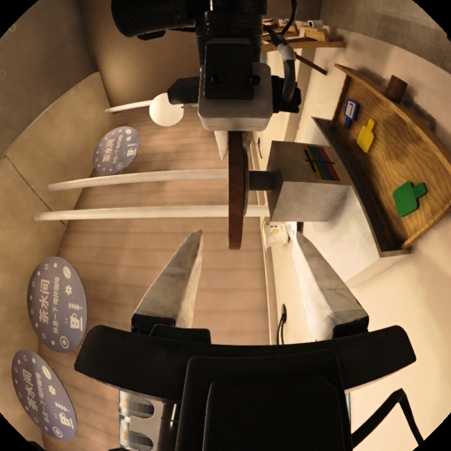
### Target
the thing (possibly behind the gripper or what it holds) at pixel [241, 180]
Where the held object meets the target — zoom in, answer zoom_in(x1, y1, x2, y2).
zoom_in(140, 70, 350, 280)
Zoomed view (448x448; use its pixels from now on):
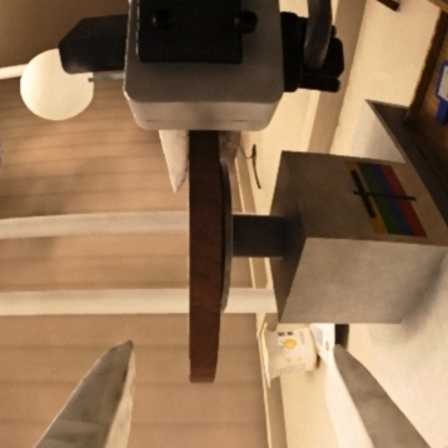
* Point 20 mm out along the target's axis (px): (177, 235)
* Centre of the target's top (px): (217, 235)
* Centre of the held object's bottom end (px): (211, 242)
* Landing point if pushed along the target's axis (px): (218, 242)
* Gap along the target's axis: 3.6 mm
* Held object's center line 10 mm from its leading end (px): (190, 242)
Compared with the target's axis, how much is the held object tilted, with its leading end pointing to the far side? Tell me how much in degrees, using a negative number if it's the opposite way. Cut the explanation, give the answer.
-1
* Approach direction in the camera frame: [1.00, 0.00, 0.00]
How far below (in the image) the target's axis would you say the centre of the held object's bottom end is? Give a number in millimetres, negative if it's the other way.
3.4
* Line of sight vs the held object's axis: 87 degrees
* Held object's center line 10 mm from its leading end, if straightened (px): (190, 242)
